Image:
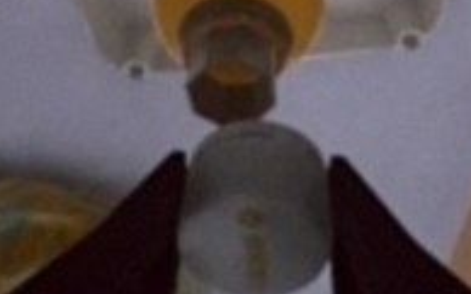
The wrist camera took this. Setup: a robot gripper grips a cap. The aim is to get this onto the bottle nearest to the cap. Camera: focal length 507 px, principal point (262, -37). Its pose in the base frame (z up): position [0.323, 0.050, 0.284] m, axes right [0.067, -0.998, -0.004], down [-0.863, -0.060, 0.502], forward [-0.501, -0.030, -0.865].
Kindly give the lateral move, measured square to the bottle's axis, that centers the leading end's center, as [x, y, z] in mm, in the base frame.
[-4.1, 7.3, 0.0]
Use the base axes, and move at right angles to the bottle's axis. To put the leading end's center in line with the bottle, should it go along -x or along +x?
-x
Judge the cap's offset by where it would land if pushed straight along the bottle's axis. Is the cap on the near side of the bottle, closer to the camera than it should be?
Yes
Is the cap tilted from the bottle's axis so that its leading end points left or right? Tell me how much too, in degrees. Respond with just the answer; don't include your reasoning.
Right, 1°
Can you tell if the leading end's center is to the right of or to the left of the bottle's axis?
Right
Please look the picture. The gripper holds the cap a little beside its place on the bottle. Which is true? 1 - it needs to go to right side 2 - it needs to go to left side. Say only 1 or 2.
2
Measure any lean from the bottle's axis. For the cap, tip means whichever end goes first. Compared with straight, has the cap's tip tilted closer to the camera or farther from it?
Farther from the camera.
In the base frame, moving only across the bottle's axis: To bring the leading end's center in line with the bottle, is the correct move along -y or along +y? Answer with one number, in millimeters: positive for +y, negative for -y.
7.3
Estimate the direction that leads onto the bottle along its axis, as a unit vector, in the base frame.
[0.00, 0.00, -1.00]
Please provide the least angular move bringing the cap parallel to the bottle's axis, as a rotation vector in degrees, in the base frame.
[1, -5, 0]
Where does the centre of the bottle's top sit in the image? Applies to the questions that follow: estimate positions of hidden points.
(231, 96)
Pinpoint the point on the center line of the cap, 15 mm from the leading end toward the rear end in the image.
(255, 233)
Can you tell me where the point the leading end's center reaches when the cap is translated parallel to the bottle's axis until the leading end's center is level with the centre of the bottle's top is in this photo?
(258, 86)
